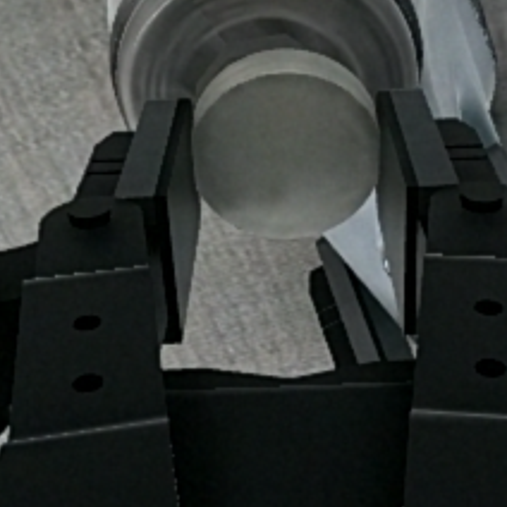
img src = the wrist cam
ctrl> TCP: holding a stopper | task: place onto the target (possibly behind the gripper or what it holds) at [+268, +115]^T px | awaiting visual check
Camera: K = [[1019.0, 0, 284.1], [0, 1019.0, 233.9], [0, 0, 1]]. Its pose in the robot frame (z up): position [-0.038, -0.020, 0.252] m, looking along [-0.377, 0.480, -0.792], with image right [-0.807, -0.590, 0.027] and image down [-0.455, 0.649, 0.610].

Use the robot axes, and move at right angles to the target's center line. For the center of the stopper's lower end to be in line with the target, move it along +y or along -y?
+y

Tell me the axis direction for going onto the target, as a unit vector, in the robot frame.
[0.00, 0.00, -1.00]

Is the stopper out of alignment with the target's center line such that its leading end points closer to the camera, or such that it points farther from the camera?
Farther

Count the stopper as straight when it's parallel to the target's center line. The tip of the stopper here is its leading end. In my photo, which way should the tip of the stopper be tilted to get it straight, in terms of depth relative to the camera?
Toward the camera

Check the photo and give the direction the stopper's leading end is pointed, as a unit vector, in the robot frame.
[-0.04, 0.04, -1.00]

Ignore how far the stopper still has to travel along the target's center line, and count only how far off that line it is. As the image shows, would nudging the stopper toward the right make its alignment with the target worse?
Yes

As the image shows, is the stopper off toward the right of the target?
Yes

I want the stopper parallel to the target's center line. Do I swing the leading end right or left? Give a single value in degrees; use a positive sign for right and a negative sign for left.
0

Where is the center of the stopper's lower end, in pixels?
(285, 135)

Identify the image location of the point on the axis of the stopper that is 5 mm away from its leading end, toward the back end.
(285, 150)

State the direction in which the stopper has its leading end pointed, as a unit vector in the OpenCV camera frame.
[-0.02, -0.56, 0.83]

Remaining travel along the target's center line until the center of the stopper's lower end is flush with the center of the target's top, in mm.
7.2 mm

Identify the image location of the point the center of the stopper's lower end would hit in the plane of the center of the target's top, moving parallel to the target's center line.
(284, 112)

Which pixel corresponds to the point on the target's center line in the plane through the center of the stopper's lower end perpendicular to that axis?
(268, 138)
